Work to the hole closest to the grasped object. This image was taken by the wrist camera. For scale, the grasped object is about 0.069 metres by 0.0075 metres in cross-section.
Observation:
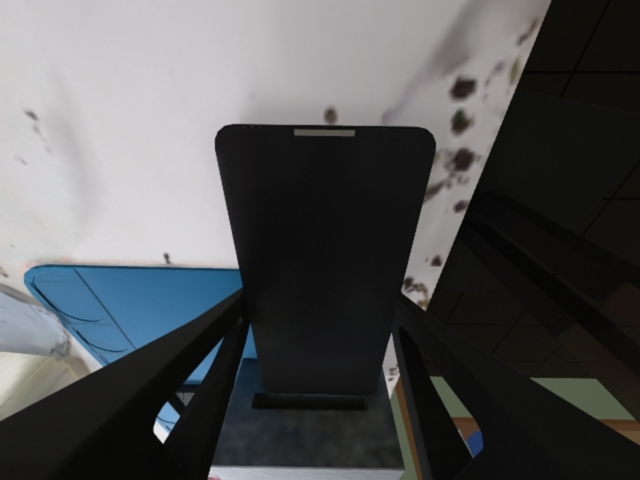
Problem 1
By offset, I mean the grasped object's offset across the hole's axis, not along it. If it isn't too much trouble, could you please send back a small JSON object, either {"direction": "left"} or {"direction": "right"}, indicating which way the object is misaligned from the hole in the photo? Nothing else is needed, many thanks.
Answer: {"direction": "right"}

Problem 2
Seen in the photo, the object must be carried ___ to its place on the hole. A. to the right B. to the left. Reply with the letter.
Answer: B

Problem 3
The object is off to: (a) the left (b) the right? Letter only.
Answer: b

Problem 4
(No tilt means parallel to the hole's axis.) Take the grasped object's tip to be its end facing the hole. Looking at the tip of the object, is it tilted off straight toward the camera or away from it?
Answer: Toward

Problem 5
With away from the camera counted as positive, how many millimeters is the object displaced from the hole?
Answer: 7.1 mm
